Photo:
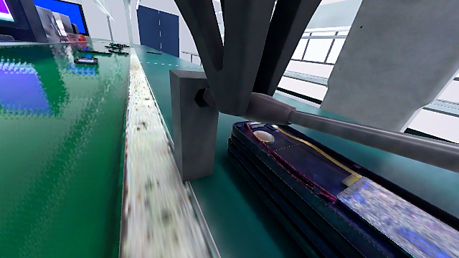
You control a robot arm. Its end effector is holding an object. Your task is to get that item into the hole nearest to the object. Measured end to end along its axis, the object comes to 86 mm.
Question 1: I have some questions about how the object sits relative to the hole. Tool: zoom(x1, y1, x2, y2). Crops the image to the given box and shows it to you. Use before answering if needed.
zoom(170, 50, 270, 150)
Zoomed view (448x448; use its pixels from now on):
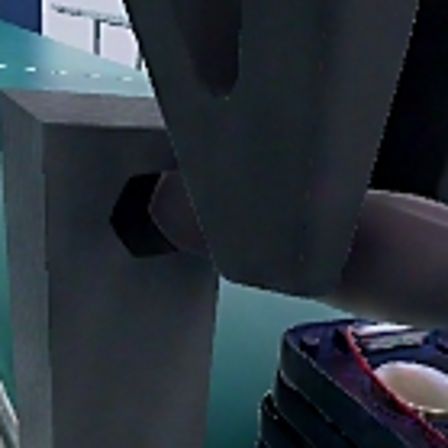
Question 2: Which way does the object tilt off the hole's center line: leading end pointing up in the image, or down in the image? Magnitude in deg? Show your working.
Leading end at (179, 204)
30 mm back along its center line: (320, 240)
If it were straight, that would be at (310, 296)
The difference has a component of 52.1 px up in the image
At about 10.21 px/mm, that's 52.1 / 10.21 = 5.1 mm
Its back end leans asin(5.1 / 30) = 10° that way, so its leading end points down in the image
Final answer: Down, 10°
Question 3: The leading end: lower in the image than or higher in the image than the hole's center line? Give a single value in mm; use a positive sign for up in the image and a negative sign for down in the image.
1.3
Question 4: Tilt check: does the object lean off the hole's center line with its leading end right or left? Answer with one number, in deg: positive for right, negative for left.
-2
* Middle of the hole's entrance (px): (154, 215)
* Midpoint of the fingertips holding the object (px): (319, 287)
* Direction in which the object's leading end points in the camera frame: [-0.53, -0.29, 0.80]
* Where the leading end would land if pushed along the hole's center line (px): (175, 201)
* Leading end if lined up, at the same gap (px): (158, 218)
